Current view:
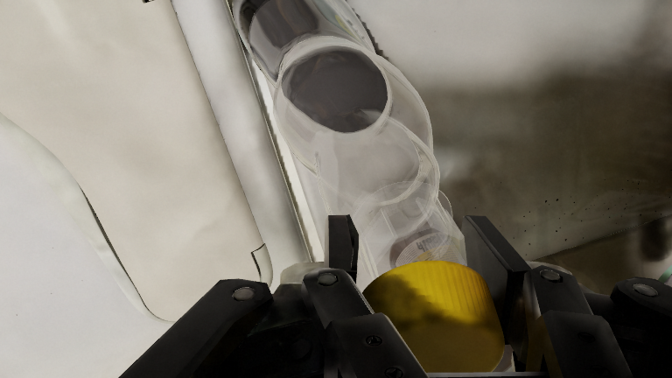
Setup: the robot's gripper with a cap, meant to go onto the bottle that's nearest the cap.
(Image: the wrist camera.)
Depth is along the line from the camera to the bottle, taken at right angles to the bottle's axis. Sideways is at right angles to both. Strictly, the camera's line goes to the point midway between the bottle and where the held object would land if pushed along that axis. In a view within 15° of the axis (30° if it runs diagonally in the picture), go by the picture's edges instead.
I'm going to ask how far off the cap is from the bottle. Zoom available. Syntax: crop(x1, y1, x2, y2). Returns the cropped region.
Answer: crop(290, 128, 540, 378)
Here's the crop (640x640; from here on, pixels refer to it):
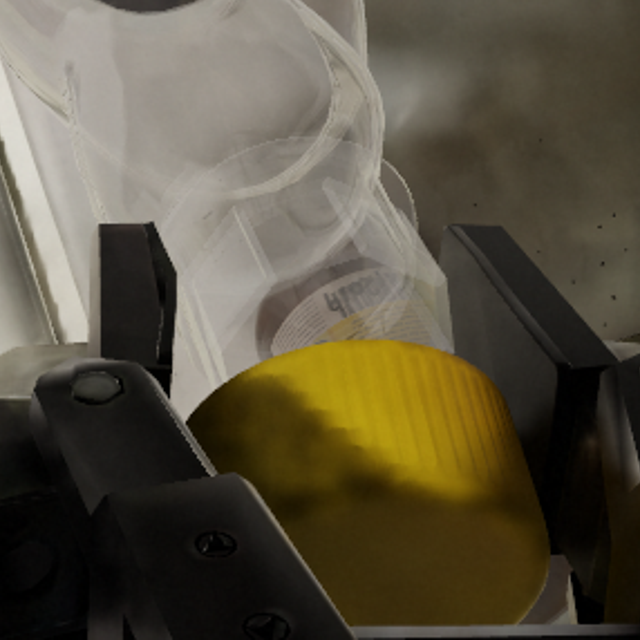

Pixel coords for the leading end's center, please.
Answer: (340, 452)

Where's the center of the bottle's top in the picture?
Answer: (334, 353)

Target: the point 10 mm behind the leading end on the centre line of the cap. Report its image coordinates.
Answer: (358, 534)

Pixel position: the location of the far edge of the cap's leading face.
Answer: (387, 542)

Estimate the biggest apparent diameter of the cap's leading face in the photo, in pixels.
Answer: 342

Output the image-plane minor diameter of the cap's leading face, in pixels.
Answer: 211

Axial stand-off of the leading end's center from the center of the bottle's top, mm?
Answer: 14.0 mm

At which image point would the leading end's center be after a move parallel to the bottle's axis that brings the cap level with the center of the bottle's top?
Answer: (299, 362)

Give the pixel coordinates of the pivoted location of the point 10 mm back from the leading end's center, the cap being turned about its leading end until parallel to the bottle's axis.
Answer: (374, 525)

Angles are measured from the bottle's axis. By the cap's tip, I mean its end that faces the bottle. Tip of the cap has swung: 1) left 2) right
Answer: 2

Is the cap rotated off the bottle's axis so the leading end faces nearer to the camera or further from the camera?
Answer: Nearer

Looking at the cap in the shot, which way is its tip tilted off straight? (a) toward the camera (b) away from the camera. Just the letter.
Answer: a

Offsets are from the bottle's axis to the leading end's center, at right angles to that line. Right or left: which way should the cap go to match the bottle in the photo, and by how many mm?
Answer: Right, 4.0 mm

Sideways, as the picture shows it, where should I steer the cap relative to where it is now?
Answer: Further right

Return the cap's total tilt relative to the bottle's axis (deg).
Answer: 11.0
